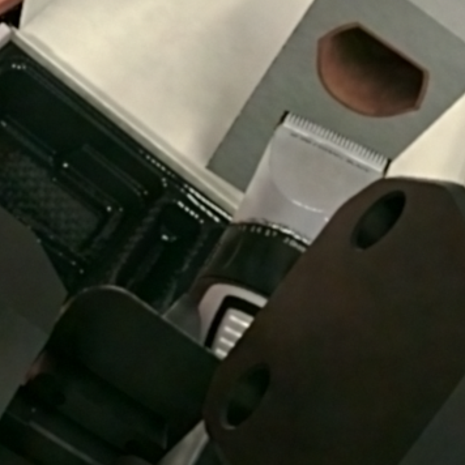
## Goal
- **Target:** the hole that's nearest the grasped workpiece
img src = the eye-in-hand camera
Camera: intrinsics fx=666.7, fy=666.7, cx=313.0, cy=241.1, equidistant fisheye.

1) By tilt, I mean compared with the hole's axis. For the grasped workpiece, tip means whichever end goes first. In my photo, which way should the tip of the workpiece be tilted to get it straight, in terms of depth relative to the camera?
Away from the camera

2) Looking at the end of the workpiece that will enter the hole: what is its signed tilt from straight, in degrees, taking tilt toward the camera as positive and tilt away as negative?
3.3°

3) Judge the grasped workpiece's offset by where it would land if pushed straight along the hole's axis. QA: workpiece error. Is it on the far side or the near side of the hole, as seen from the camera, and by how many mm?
Far side, 4.6 mm

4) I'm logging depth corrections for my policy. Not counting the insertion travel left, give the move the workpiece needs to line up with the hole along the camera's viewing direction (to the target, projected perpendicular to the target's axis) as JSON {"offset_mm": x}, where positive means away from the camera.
{"offset_mm": -4.6}

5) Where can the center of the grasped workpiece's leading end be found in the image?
[339, 133]

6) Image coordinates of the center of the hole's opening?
[369, 73]

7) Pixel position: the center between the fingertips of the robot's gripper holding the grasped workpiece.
[225, 345]

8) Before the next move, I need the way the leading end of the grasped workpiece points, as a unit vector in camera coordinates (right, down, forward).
[0.36, -0.77, 0.53]

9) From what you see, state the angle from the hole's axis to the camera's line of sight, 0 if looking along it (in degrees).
39.4

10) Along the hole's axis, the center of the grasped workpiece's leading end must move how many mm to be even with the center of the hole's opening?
31.9 mm

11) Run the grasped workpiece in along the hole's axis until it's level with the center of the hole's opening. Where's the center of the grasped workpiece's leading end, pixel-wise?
[366, 82]
